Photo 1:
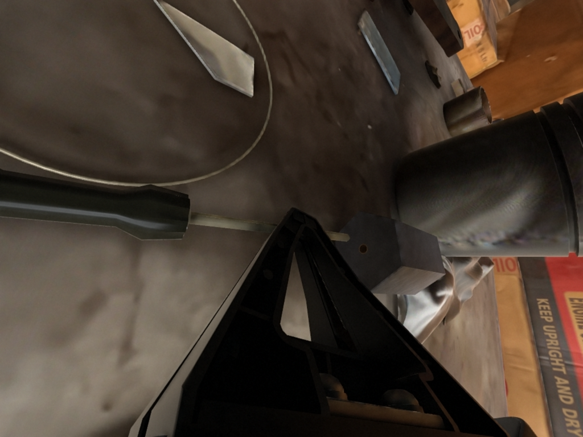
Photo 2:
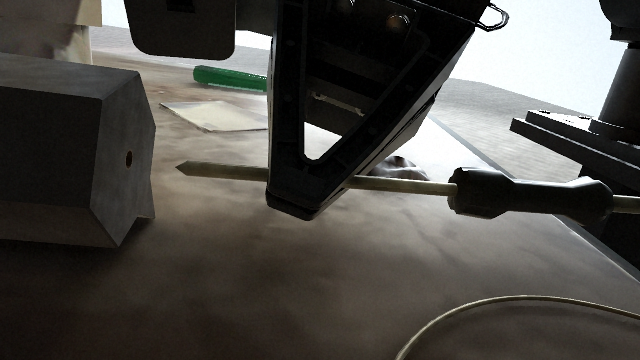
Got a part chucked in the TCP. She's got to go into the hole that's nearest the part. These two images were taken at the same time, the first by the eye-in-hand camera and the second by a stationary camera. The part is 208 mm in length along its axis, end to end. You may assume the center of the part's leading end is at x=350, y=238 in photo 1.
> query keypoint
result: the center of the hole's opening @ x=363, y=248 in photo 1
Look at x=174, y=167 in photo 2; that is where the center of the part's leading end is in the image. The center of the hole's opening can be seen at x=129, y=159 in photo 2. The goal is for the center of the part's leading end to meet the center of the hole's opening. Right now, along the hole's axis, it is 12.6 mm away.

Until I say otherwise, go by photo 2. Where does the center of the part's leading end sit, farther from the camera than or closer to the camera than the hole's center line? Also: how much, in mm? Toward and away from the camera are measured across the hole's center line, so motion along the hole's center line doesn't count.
3.9 mm closer
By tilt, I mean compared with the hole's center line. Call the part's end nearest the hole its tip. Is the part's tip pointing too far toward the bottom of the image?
Yes
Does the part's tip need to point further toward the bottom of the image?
No
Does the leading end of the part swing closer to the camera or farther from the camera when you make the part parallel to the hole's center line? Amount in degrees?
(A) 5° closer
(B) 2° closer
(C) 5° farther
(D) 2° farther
C
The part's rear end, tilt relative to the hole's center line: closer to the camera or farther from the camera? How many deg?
5° farther
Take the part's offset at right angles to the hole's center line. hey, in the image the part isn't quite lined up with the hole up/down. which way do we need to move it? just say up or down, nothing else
up
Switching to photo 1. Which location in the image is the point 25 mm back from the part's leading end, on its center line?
x=314, y=233
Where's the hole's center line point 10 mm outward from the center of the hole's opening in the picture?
x=351, y=246
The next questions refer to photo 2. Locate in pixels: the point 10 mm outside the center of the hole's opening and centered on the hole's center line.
x=168, y=163
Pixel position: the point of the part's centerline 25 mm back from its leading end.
x=272, y=175
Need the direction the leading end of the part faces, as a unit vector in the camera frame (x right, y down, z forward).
[-0.98, -0.08, -0.20]
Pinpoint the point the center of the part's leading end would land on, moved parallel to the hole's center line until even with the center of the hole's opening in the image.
x=123, y=161
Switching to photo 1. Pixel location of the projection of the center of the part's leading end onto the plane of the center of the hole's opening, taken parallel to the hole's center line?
x=364, y=241
